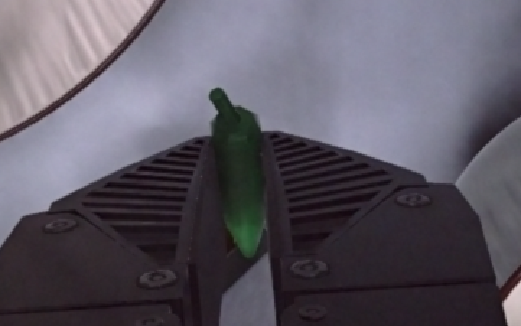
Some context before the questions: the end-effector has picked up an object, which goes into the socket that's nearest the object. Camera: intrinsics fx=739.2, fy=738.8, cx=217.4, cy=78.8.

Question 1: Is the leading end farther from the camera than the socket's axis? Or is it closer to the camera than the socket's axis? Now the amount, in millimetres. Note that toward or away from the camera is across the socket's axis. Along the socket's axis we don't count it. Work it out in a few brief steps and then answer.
Leading end at (249, 253), socket at (209, 242)
Gap along the axis ≈ 0.8 mm
Pushed straight in, it lands at (249, 255)
Its miss has a component of 16.8 px closer to the camera
Scale that way ≈ 2.85 px/mm
Offset = 16.8 / 2.85 = 5.9 mm
Final answer: closer, 5.9 mm
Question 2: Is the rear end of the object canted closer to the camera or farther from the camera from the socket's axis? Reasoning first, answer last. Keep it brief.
Leading end at (249, 253)
50 mm back along its center line: (233, 112)
If it were straight, that would be at (235, 74)
The difference has a component of 31.1 px closer to the camera
At about 2.59 px/mm, that's 31.1 / 2.59 = 12.0 mm
Its rear end leans asin(12.0 / 50) = 14° that way, so its leading end points farther from the camera
Final answer: closer
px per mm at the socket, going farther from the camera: 2.8
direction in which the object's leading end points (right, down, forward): [0.09, 0.71, 0.70]
